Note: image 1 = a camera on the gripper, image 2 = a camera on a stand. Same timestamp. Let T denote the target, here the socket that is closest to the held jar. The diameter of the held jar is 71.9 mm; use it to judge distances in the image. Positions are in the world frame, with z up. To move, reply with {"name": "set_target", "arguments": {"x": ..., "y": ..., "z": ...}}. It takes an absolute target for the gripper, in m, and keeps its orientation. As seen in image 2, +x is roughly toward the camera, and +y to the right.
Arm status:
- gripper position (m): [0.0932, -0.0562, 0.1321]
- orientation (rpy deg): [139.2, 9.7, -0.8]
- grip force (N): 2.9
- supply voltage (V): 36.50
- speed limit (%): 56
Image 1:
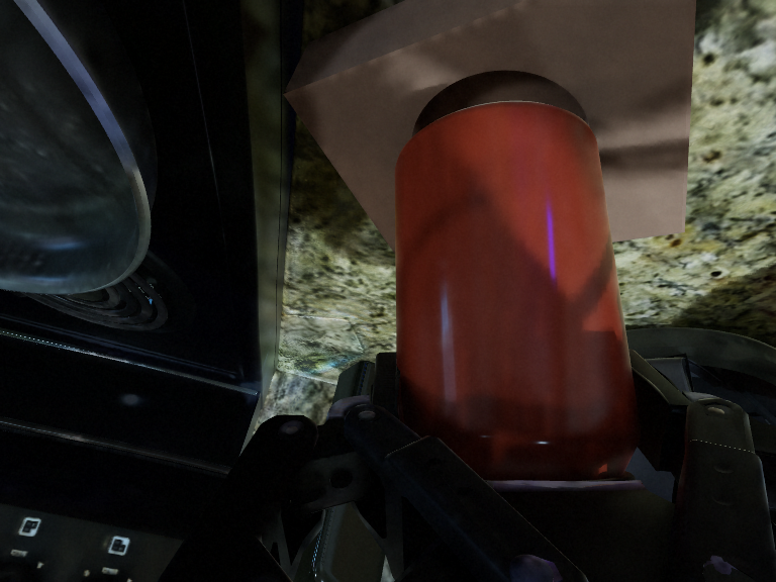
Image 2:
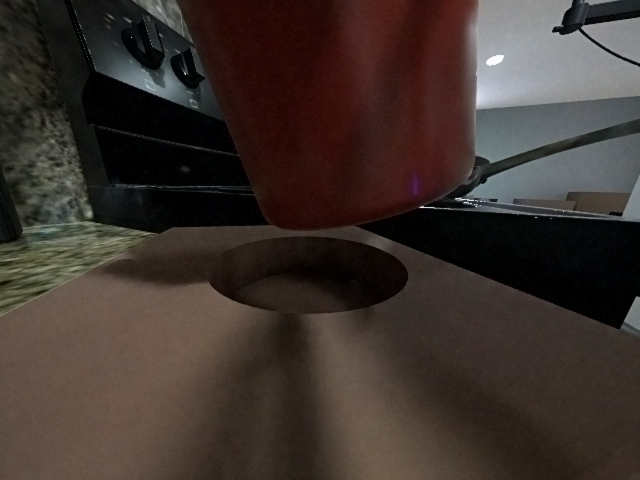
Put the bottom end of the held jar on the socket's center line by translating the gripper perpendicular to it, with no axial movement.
{"name": "set_target", "arguments": {"x": 0.0961, "y": -0.0737, "z": 0.1321}}
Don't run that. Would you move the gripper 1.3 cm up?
{"name": "set_target", "arguments": {"x": 0.0932, "y": -0.0562, "z": 0.1451}}
